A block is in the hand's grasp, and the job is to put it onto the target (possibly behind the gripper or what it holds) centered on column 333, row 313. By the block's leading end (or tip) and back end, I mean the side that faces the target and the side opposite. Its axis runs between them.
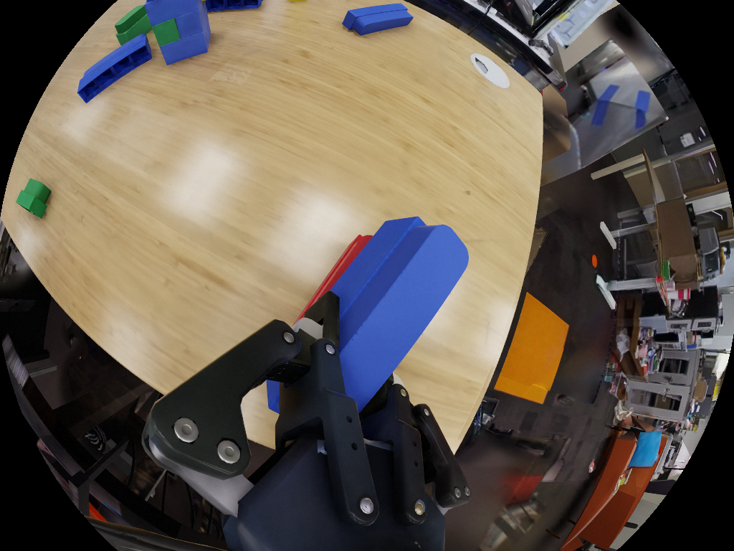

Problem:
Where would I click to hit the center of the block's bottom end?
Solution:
[342, 311]
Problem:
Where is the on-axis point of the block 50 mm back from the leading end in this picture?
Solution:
[375, 339]
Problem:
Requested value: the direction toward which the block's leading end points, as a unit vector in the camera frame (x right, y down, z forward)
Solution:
[-0.38, -0.12, 0.92]
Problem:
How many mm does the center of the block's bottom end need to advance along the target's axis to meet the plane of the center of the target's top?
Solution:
Can't tell exactly when looking along the axis: roughly 0 to 18 mm. A side view would settle it.
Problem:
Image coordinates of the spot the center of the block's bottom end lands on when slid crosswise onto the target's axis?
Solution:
[336, 314]
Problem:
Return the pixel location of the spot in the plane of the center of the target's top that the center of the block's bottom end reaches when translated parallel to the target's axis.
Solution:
[339, 310]
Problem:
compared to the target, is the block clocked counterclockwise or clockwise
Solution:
clockwise
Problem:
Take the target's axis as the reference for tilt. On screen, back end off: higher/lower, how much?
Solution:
Lower, 11.5°
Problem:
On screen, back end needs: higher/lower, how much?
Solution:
Higher, 11.5°
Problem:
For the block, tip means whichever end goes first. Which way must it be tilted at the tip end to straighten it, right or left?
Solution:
right
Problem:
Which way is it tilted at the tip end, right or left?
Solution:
left
